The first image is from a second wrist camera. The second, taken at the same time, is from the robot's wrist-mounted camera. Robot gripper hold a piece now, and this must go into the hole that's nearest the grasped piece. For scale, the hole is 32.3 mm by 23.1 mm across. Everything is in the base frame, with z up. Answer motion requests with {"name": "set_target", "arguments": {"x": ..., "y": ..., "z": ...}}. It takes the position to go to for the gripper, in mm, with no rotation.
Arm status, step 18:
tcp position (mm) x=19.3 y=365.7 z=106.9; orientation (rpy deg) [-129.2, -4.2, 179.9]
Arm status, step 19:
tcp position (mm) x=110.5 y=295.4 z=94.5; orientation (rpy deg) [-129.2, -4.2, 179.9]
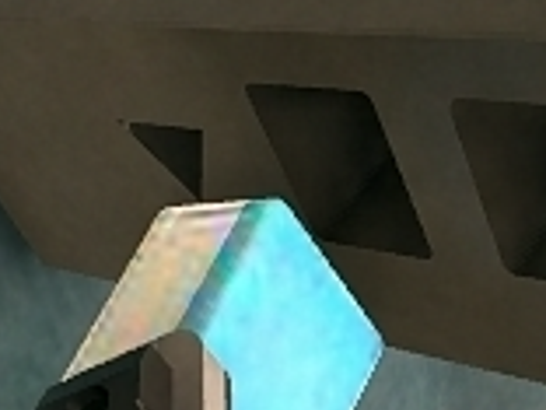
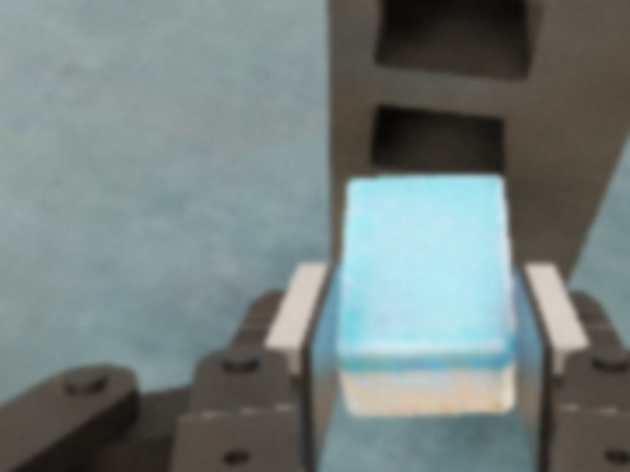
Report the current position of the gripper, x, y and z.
x=110.5 y=295.4 z=94.5
